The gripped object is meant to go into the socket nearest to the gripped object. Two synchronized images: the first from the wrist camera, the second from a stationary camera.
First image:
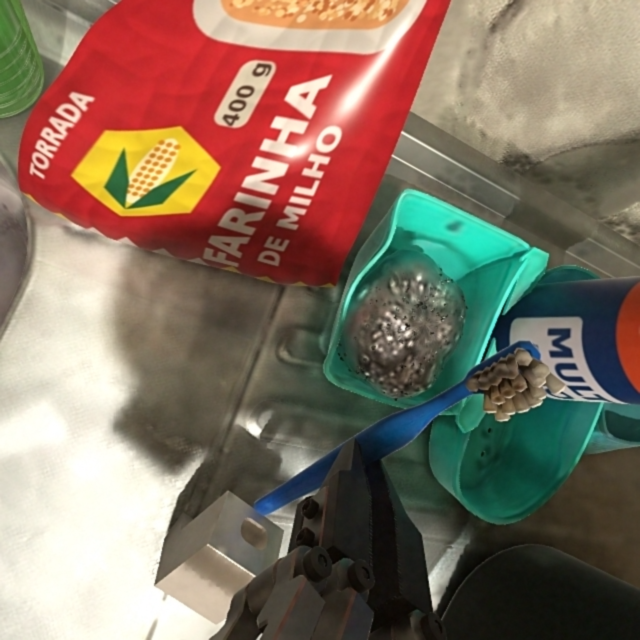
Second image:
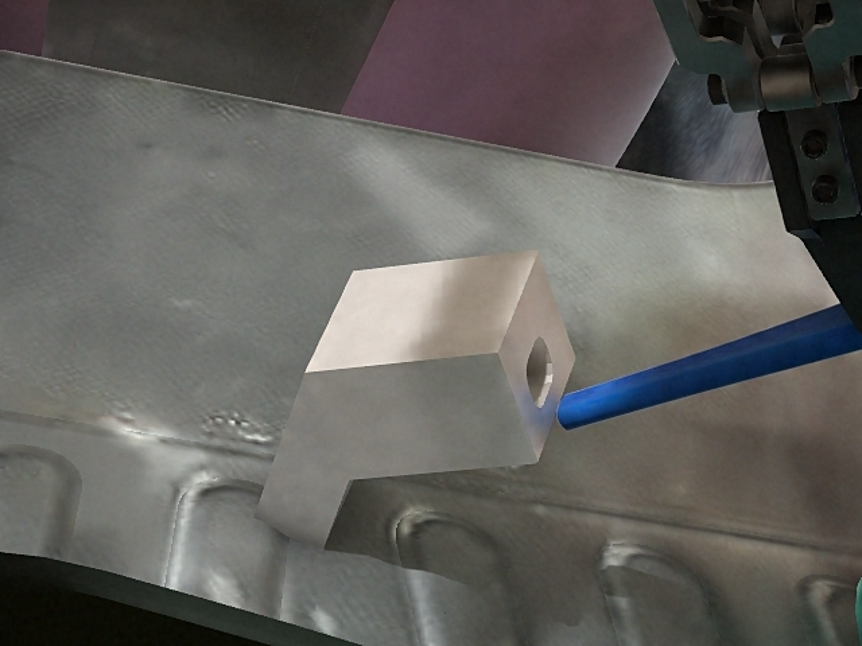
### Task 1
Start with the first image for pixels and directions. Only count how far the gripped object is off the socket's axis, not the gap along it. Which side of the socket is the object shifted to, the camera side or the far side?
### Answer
The far side, 10.1 mm.
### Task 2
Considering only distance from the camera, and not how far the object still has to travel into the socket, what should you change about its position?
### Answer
Move it closer to the camera
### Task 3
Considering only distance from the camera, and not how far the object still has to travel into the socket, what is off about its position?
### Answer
It is too far from the camera
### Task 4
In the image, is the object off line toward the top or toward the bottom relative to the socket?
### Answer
Toward the top
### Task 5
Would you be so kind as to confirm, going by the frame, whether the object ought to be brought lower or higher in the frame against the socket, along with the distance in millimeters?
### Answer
Lower, 7.6 mm
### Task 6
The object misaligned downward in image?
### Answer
No
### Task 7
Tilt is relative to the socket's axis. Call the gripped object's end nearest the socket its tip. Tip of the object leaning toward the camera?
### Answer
No
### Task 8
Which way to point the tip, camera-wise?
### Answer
Toward the camera.
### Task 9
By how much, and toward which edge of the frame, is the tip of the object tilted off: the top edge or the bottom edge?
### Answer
5° toward the top edge
